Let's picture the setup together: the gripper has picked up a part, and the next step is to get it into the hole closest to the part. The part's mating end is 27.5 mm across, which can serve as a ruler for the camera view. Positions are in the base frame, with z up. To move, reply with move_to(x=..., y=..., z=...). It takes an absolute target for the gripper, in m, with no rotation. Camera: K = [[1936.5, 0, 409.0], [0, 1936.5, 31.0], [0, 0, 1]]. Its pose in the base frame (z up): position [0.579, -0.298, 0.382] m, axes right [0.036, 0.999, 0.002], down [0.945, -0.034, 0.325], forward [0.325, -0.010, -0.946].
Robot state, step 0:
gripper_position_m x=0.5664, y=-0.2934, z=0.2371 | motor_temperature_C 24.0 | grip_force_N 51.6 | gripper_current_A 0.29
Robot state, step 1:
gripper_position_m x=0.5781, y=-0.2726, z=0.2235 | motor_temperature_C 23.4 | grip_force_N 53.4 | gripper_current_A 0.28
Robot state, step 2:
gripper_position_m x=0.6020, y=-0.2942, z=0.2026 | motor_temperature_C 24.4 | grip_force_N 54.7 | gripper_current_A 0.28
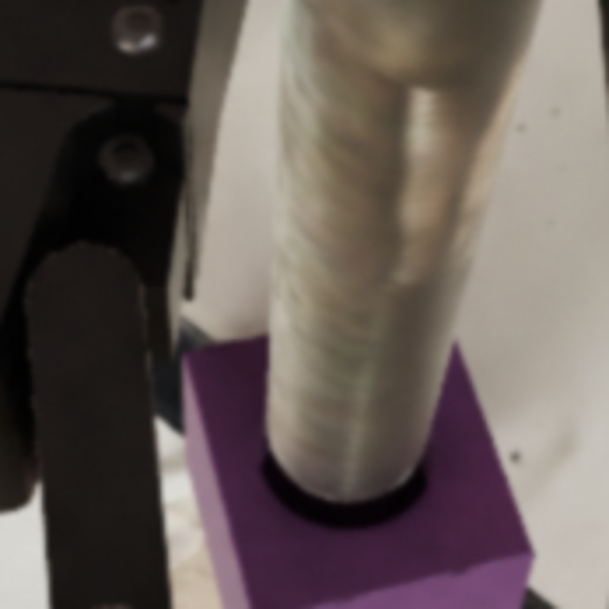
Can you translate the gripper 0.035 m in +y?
move_to(x=0.6020, y=-0.2592, z=0.2026)
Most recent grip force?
54.7 N
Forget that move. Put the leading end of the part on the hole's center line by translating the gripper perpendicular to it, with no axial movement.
move_to(x=0.6011, y=-0.2938, z=0.2010)
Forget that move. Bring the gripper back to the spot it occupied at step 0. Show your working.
Now at x=0.6020, y=-0.2942, z=0.2026
Move by x=-0.0356, y=0.0008, z=0.0345
x: 0.6020 - 0.0356 = 0.5664
y: -0.2942 + 0.0008 = -0.2934
z: 0.2026 + 0.0345 = 0.2371
Final answer: move_to(x=0.5664, y=-0.2934, z=0.2371)
